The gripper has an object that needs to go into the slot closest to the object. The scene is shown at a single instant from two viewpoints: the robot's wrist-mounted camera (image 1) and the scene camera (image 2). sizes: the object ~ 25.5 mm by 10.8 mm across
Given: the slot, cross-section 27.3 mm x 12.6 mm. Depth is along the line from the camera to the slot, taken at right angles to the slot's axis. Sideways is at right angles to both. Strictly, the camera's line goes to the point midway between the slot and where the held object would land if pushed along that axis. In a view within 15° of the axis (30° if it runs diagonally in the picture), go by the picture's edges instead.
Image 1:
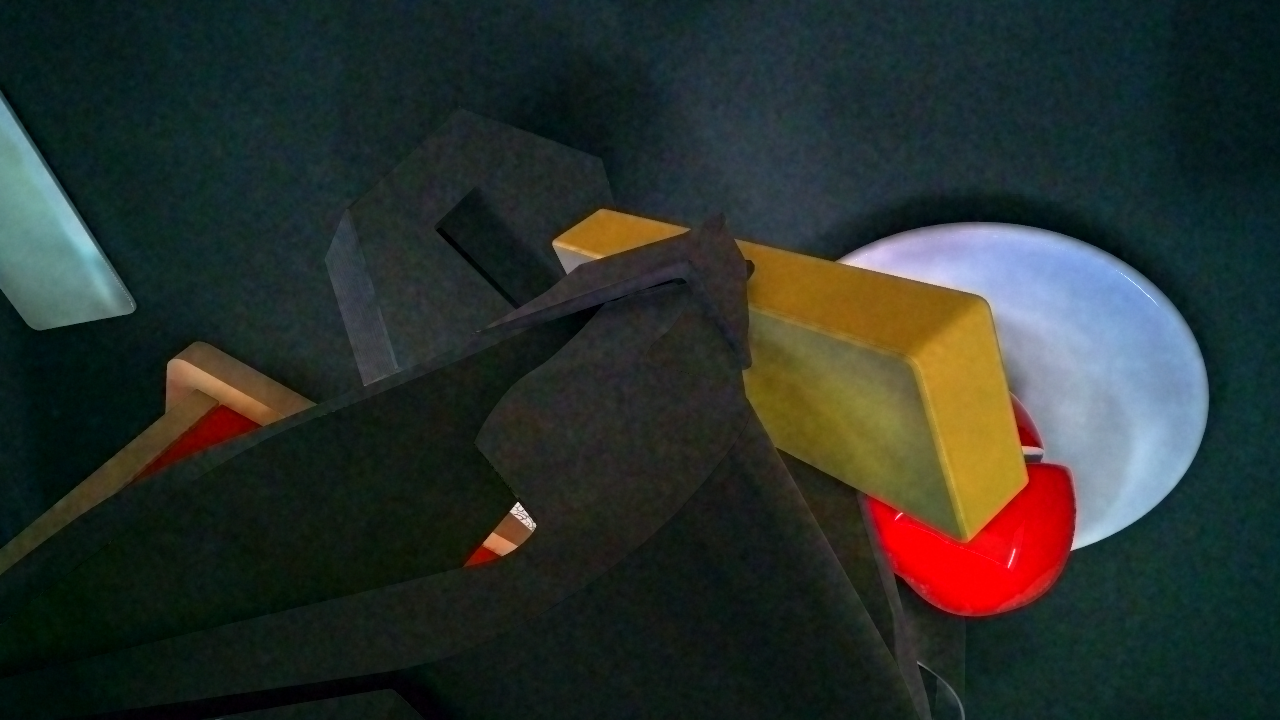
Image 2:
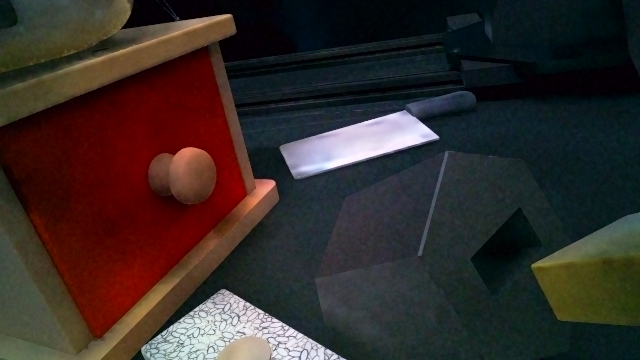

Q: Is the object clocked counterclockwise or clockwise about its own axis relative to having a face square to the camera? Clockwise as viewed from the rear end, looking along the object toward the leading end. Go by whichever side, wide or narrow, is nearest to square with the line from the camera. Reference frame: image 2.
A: Counterclockwise
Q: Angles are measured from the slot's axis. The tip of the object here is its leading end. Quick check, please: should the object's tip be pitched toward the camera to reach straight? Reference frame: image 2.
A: Yes
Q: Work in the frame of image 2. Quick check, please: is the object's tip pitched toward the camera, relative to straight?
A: No
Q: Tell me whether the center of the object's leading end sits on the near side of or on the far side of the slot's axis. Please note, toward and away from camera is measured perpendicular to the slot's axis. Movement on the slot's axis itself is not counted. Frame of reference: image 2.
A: Near side
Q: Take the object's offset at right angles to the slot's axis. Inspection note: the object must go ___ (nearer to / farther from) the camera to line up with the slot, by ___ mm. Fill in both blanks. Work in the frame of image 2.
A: Farther from, 13 mm
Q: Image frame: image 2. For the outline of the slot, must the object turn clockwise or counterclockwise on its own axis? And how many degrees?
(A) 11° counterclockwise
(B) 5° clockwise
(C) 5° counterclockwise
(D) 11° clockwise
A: A
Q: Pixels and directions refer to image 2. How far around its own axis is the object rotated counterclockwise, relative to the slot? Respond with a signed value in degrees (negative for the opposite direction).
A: -11
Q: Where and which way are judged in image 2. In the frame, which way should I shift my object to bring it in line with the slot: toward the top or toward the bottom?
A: top
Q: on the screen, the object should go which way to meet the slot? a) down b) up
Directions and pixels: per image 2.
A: b
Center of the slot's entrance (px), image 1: [505, 256]
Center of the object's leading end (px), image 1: [605, 286]
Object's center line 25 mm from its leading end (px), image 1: [687, 317]
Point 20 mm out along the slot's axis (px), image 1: [536, 234]
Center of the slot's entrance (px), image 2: [508, 251]
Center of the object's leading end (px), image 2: [592, 265]
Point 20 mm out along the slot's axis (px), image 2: [584, 237]
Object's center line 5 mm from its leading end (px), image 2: [612, 263]
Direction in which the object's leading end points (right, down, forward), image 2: [-0.15, 0.25, 0.96]
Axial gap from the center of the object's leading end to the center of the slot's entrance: 27 mm
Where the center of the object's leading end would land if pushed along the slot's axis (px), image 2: [480, 280]
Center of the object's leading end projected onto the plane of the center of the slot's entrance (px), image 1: [554, 309]
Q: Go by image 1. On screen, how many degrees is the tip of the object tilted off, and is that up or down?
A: 21°, up
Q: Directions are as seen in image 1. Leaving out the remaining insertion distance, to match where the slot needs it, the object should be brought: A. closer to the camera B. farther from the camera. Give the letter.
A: A
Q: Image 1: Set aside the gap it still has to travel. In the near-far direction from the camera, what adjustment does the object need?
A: Move it nearer the camera.
